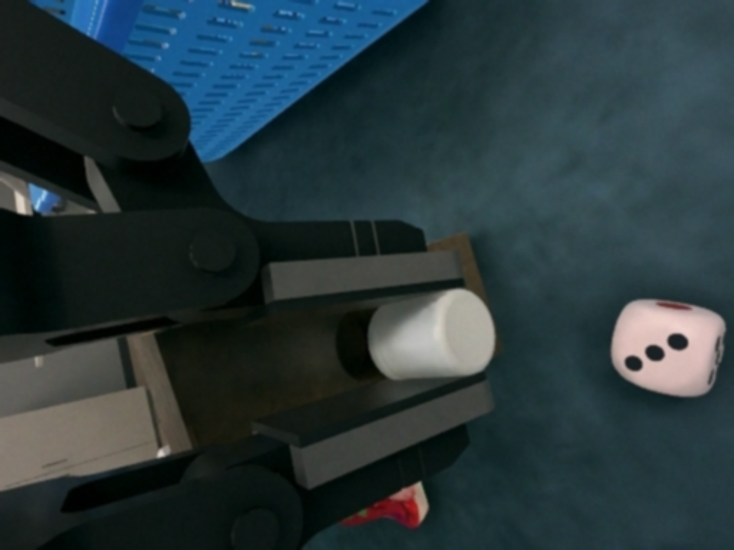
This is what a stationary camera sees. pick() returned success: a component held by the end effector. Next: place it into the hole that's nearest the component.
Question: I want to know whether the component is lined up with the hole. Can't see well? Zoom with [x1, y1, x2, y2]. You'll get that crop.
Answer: [270, 180, 580, 490]
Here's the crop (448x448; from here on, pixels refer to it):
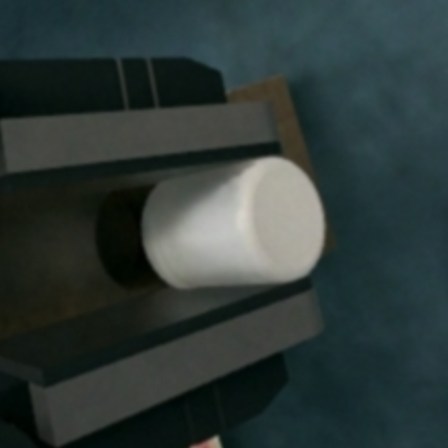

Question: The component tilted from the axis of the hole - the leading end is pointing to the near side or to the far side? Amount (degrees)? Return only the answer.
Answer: 5° to the far side

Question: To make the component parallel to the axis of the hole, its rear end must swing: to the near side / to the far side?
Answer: far side

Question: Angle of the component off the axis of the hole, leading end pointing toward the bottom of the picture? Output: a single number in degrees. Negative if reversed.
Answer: 1

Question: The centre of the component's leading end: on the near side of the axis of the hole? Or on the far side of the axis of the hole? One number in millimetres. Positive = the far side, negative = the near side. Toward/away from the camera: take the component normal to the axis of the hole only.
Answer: -4

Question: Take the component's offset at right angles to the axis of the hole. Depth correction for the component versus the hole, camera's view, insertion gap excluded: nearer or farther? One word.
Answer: farther

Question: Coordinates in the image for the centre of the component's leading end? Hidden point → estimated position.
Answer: [187, 231]

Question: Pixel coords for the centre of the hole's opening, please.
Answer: [139, 234]

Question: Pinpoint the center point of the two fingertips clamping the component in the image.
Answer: [210, 227]

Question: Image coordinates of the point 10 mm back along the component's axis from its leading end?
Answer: [236, 224]

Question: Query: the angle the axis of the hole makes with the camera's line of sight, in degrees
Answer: 40

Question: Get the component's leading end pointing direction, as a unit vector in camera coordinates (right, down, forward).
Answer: [-0.57, 0.21, 0.79]

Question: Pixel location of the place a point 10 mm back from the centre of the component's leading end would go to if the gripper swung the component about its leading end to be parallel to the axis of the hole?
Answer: [241, 225]

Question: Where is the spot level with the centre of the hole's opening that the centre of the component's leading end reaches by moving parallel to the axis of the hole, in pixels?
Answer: [123, 237]
